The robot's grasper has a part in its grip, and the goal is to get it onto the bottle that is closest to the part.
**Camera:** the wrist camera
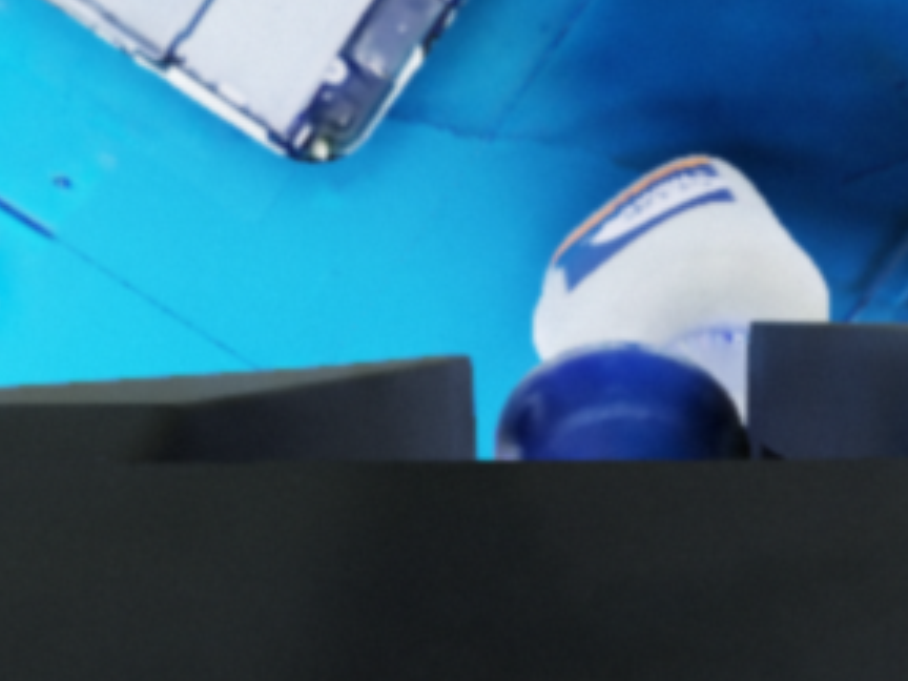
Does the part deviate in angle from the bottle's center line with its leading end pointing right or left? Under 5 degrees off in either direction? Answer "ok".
ok
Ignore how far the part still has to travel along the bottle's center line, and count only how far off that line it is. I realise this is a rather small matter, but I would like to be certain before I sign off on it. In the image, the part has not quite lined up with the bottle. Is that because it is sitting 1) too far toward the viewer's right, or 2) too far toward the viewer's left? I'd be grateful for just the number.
2
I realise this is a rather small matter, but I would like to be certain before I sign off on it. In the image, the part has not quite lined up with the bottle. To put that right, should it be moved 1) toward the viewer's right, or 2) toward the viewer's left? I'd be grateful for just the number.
1
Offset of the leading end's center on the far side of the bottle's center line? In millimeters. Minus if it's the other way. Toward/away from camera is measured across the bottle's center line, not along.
-4.1
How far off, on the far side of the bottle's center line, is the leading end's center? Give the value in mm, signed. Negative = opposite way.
-4.1
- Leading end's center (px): [620, 448]
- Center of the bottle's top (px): [728, 395]
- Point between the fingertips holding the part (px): [611, 408]
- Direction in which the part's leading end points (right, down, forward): [-0.10, -0.28, 0.95]
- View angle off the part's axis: 20.0 degrees
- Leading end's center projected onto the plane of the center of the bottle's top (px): [613, 382]
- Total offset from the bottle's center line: 12.1 mm
